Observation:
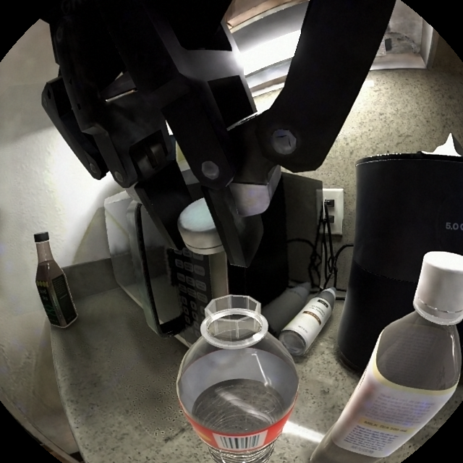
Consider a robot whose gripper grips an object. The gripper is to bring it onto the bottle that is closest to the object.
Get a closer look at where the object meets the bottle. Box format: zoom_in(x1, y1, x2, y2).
zoom_in(120, 150, 310, 340)
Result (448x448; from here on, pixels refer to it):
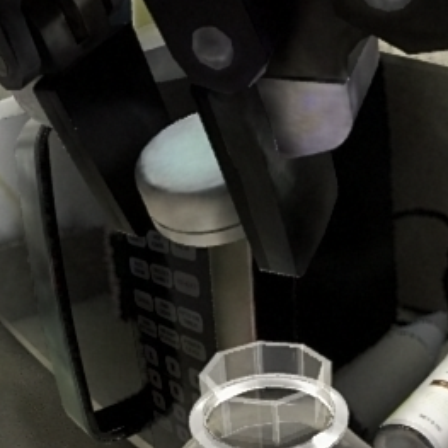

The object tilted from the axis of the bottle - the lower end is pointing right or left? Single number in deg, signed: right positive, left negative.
12

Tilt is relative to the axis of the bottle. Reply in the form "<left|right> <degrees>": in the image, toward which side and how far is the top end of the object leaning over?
left 12

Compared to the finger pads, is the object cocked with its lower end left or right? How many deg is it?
Right, 1°

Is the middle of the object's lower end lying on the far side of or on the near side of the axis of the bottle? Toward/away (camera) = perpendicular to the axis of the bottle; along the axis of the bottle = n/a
Far side

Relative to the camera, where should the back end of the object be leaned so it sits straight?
Away from the camera

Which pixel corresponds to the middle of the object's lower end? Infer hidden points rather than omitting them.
(222, 193)

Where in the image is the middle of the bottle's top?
(265, 369)

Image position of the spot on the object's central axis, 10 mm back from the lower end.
(207, 151)

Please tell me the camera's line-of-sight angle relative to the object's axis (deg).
53°

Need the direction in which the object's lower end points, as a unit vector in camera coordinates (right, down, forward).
[0.22, 0.75, 0.63]

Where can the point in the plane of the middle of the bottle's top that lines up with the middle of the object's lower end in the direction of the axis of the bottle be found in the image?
(232, 329)
